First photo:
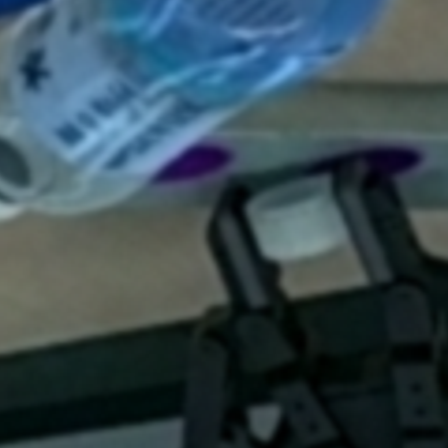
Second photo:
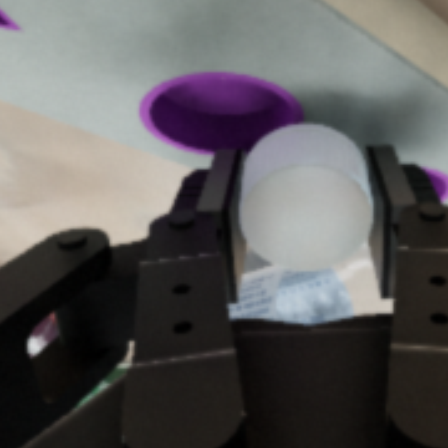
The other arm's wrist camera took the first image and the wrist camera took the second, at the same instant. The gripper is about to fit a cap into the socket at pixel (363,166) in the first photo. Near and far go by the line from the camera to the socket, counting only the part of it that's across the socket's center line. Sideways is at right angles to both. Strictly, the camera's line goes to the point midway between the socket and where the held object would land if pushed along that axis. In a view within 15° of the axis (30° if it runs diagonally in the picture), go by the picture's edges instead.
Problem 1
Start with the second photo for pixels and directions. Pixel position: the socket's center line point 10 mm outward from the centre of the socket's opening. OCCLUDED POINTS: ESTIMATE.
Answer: (222, 158)

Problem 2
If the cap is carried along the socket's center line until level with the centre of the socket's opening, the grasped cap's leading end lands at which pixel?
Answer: (304, 148)

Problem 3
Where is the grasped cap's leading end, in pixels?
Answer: (305, 180)

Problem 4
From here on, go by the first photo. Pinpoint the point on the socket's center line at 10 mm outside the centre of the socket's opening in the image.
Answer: (368, 194)

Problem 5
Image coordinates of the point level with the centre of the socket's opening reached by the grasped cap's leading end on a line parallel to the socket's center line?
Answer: (289, 168)

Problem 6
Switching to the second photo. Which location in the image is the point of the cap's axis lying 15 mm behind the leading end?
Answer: (306, 213)

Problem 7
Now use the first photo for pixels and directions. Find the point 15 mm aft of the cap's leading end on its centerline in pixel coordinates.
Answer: (308, 234)

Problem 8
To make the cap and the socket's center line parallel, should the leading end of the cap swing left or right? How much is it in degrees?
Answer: Right, 8°

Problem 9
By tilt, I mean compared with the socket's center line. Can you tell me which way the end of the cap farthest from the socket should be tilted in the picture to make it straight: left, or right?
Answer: Left

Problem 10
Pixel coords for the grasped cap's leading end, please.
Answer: (293, 193)

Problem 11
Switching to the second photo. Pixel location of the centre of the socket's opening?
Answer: (223, 119)

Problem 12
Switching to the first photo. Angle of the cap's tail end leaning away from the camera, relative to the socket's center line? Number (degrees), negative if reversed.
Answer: +34

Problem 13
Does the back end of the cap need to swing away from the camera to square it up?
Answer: No
